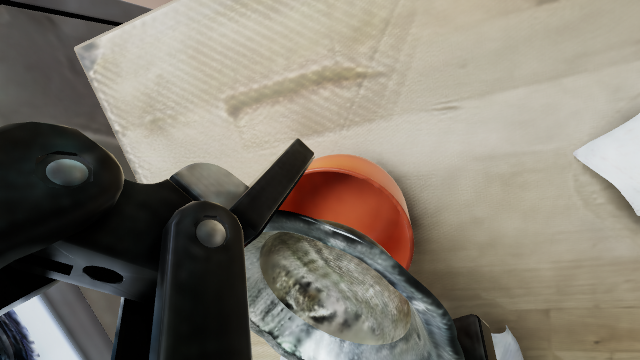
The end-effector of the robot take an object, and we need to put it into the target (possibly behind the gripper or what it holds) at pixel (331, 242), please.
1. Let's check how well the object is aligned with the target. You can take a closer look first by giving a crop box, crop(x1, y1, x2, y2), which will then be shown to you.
crop(180, 0, 540, 360)
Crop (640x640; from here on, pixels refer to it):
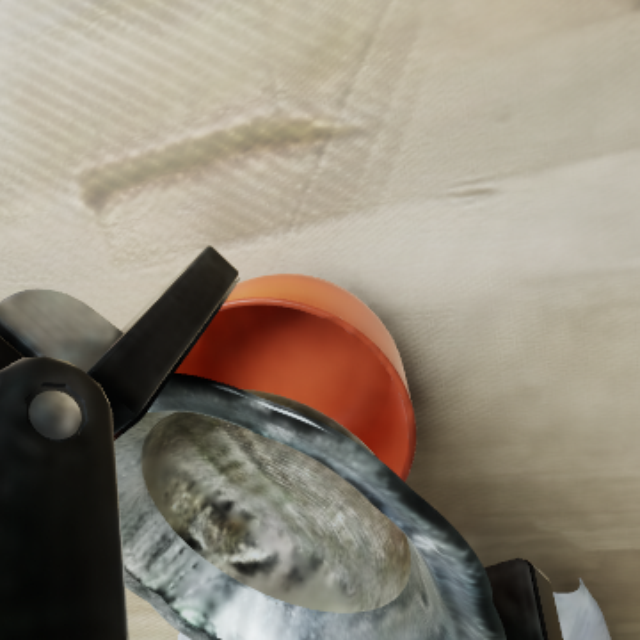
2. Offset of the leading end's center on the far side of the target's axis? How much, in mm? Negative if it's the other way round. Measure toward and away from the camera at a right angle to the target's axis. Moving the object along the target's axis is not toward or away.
-3.2
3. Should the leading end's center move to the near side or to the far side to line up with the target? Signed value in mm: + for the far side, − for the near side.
3.2
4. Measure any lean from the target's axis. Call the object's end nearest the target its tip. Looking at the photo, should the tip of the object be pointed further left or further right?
It should be pointed further left.
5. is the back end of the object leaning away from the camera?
yes
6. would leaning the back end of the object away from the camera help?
no
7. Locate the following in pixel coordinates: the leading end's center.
(288, 461)
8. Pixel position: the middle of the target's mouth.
(269, 431)
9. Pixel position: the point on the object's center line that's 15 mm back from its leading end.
(263, 512)
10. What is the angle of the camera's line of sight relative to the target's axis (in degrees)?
34.7
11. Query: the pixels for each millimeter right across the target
3.8
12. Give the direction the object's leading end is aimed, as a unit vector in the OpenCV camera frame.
[0.41, -0.51, 0.75]
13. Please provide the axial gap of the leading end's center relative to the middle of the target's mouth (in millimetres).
13.5
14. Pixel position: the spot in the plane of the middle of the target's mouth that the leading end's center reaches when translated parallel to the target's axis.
(296, 430)
